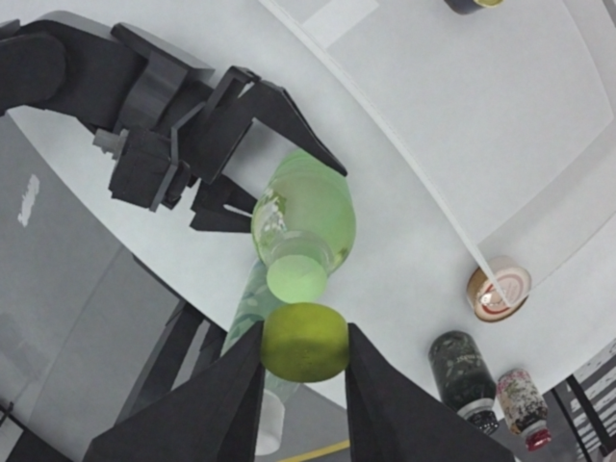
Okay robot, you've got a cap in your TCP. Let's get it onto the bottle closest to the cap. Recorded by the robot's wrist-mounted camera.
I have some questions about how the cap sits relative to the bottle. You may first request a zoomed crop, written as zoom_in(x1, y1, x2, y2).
zoom_in(200, 220, 400, 420)
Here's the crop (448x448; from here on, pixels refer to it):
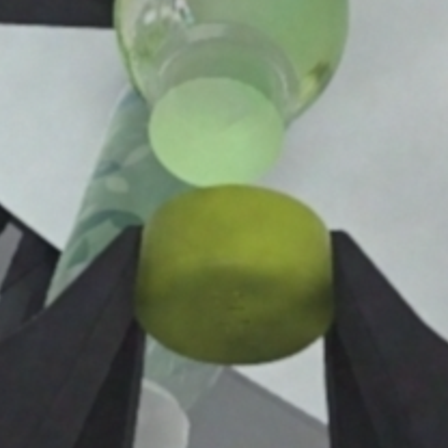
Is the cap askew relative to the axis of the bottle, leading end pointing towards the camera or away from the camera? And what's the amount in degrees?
towards, 7 degrees
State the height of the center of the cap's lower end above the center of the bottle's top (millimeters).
27.2 mm
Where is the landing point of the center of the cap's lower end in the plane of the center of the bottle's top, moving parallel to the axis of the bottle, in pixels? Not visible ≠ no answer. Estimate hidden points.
[242, 151]
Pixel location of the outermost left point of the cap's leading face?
[141, 241]
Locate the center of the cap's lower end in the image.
[236, 250]
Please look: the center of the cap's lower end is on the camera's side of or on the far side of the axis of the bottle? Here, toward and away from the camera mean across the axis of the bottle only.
far side
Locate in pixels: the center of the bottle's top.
[216, 136]
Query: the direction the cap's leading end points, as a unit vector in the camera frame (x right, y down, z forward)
[0.03, -0.53, 0.85]
